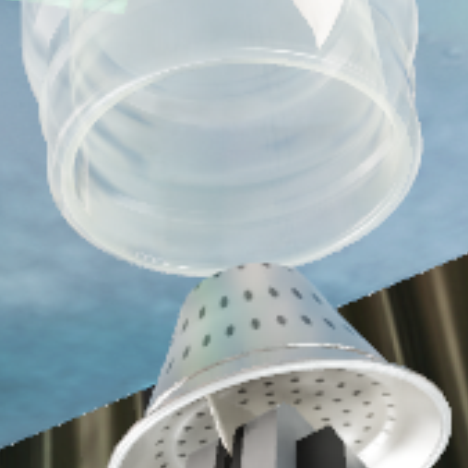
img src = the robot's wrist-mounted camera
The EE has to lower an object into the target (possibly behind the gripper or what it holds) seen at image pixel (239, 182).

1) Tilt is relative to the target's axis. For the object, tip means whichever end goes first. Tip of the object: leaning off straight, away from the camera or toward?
Away
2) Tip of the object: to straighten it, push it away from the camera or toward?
Toward
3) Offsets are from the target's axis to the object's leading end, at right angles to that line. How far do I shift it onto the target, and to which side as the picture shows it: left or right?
0.8 mm to the right
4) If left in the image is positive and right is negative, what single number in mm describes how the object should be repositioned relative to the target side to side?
-0.8 mm
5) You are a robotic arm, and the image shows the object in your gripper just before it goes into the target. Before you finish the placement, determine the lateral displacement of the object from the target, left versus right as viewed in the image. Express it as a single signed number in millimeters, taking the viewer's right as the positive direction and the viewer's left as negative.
-0.8 mm
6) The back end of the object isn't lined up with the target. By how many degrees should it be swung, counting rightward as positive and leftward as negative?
-4.7°
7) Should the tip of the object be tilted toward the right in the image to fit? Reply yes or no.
yes
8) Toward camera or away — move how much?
7.4 mm toward the camera.
